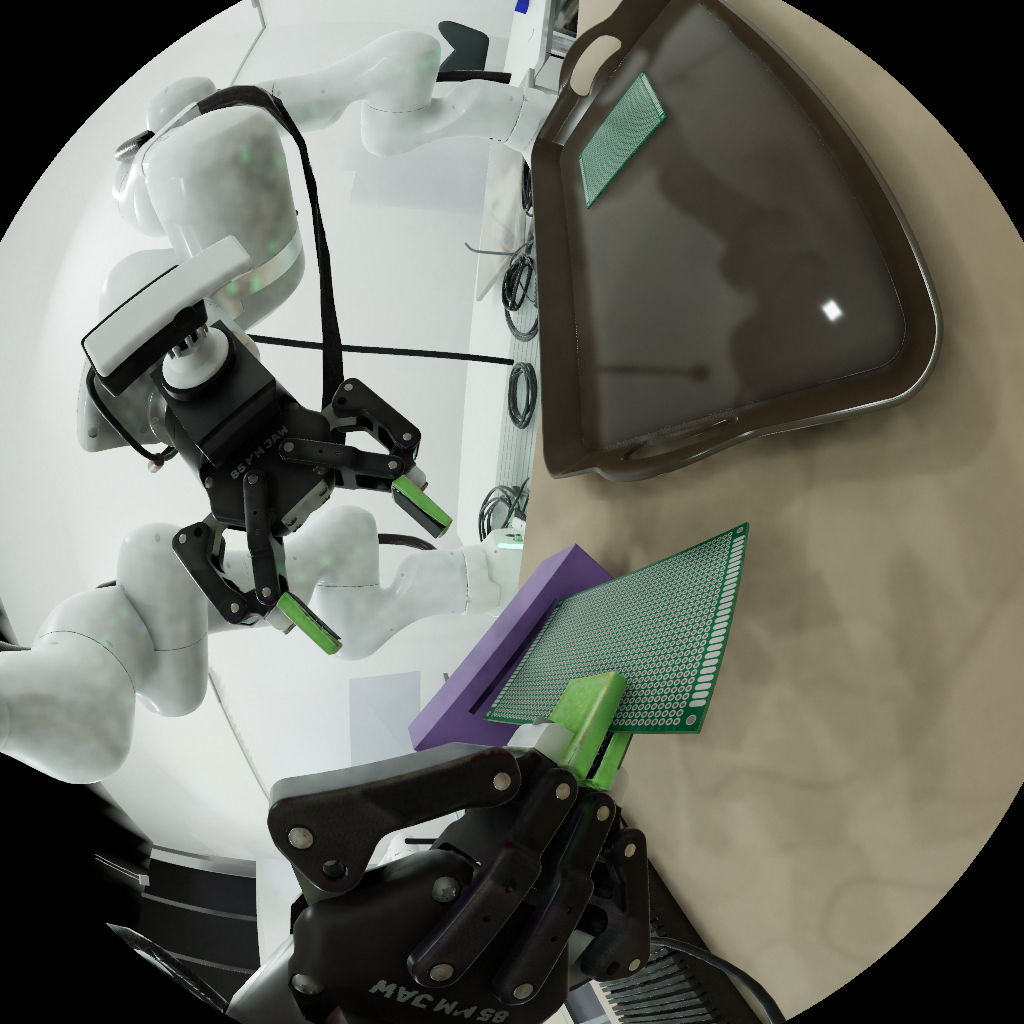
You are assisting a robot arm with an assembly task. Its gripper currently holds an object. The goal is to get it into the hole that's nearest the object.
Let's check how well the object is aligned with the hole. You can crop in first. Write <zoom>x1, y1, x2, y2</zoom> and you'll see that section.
<zoom>380, 460, 760, 840</zoom>
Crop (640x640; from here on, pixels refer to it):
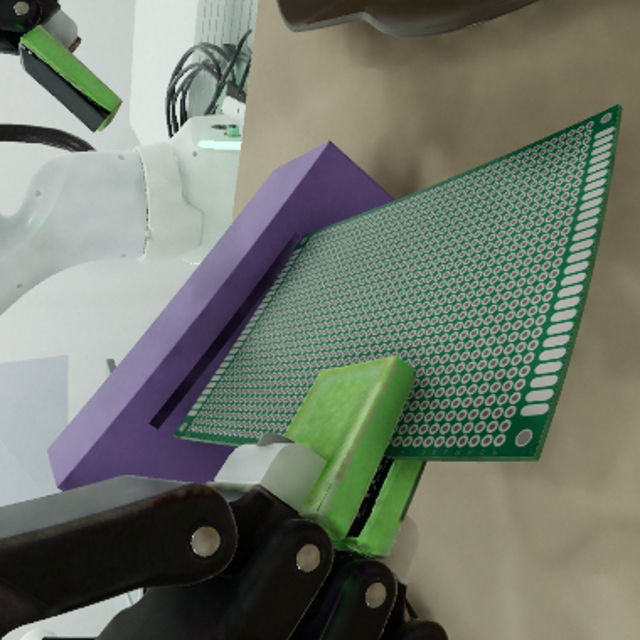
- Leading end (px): [245, 330]
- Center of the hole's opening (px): [229, 329]
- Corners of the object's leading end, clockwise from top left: [302, 235], [305, 238], [177, 437], [172, 434]
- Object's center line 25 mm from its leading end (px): [291, 322]
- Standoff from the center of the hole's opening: 15.6 mm
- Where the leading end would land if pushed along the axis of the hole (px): [229, 329]

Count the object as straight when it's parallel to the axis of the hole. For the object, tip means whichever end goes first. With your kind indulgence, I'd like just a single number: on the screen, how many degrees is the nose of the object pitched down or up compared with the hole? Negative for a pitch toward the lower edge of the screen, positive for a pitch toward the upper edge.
-7.8°

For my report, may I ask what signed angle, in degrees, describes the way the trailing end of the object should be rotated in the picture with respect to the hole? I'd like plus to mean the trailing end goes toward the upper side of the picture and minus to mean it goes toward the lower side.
-7.8°

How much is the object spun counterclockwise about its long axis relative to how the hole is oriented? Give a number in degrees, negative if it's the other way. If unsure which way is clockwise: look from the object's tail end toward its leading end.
-0.2

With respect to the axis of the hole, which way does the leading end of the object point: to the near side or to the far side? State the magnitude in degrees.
10.6° to the near side

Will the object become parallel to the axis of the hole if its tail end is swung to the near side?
Yes
